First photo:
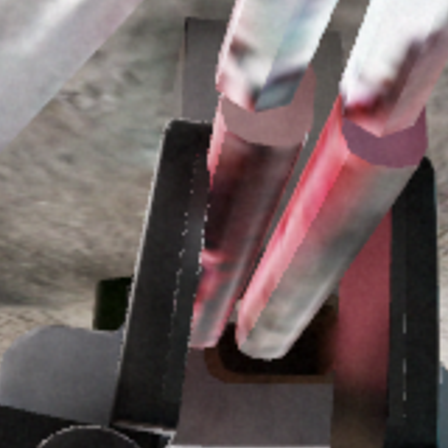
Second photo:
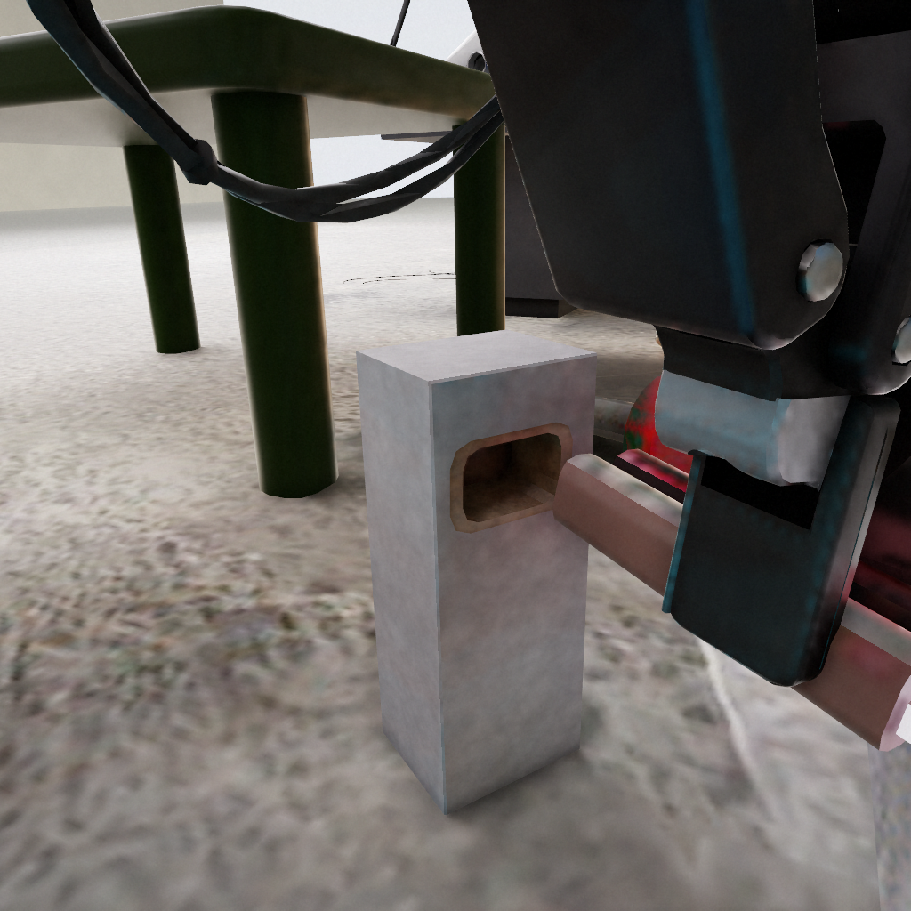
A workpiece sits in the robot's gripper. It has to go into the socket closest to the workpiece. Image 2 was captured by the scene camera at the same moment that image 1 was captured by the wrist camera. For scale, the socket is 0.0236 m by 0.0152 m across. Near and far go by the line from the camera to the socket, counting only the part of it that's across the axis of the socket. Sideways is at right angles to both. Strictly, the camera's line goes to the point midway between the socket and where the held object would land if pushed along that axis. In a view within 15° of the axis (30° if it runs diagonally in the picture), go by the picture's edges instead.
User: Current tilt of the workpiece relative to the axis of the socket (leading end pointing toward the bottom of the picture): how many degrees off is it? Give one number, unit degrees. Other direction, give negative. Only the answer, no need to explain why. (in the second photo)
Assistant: -4
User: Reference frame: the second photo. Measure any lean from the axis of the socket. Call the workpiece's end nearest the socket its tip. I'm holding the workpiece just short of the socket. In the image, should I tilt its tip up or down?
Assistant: Down
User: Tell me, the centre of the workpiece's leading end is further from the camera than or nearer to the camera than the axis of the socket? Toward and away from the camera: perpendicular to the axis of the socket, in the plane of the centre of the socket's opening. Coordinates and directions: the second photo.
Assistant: further
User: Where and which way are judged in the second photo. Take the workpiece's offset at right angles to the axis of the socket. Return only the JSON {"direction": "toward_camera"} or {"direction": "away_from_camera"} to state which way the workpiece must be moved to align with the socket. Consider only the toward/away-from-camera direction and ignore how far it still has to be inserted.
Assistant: {"direction": "toward_camera"}
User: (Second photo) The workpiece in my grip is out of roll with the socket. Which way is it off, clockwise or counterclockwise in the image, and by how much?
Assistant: Clockwise, by 7°.
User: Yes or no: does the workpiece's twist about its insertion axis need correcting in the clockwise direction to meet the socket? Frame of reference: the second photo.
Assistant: No
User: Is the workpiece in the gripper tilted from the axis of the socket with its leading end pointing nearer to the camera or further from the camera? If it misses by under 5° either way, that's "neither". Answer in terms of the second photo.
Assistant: neither
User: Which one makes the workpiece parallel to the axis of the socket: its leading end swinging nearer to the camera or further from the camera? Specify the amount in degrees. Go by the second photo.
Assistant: 2° further
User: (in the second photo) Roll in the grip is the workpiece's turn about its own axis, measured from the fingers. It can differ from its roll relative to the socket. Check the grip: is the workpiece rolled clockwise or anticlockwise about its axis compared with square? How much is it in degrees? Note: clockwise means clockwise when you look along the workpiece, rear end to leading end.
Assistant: 0°
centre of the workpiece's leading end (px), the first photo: (231, 318)
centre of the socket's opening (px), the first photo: (280, 337)
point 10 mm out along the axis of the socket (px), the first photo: (292, 323)
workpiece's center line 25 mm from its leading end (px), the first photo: (260, 258)
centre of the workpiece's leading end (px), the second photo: (600, 484)
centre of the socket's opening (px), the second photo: (513, 477)
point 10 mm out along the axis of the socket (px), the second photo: (544, 494)
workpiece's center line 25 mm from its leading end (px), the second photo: (701, 545)
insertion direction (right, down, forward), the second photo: [-0.51, -0.29, 0.81]
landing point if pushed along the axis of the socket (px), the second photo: (559, 465)
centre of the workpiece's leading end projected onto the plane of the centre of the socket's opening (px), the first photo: (221, 335)
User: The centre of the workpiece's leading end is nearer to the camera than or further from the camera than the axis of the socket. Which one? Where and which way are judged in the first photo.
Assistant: nearer
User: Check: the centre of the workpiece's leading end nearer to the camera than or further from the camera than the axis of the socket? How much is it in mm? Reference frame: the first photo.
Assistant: 6 mm nearer
